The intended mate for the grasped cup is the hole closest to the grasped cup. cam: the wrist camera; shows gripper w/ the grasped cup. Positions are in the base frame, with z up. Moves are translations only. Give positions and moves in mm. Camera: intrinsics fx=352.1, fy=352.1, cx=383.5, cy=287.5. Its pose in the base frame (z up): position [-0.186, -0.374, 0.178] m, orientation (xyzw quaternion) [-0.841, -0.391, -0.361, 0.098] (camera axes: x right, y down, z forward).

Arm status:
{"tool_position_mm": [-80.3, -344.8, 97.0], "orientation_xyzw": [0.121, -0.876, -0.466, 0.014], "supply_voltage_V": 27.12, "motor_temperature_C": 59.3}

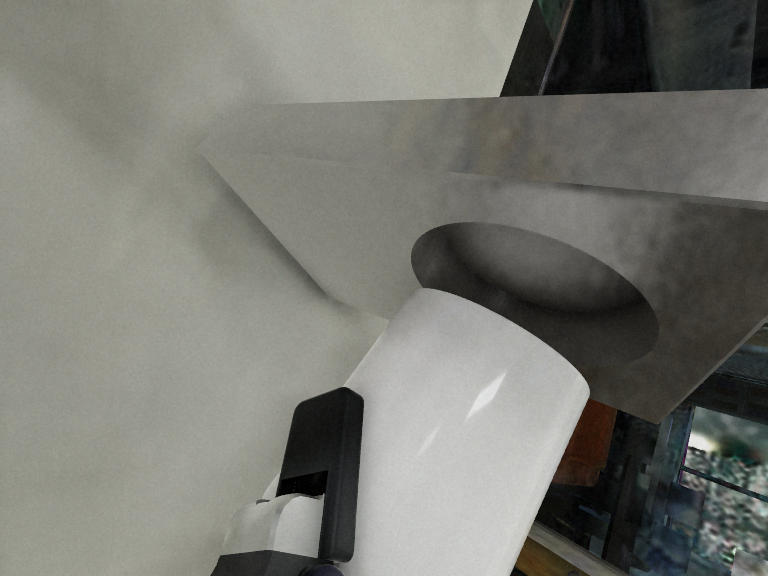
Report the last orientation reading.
[0.121, -0.876, -0.466, 0.014]
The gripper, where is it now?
[-80.3, -344.8, 97.0]
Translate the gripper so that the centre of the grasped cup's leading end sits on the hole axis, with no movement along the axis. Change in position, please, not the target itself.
[-16.8, -3.2, 11.4]
